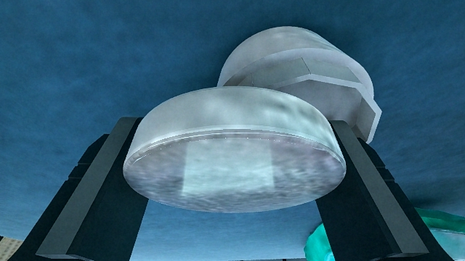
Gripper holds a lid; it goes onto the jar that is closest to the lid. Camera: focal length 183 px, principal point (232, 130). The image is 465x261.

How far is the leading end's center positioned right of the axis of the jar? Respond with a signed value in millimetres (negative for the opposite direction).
-18
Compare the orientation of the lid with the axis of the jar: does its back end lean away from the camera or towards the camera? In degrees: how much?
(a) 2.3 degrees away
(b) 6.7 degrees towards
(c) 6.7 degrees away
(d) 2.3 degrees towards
c
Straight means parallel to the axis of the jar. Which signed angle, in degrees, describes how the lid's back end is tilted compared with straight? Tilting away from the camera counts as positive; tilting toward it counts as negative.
+6.7°
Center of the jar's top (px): (291, 144)
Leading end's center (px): (233, 154)
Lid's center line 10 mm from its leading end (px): (234, 185)
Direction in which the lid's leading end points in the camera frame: [0.00, -0.81, 0.59]
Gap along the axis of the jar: 3 mm
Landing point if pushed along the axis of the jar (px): (233, 146)
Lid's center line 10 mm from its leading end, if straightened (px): (234, 183)
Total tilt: 6.8 degrees
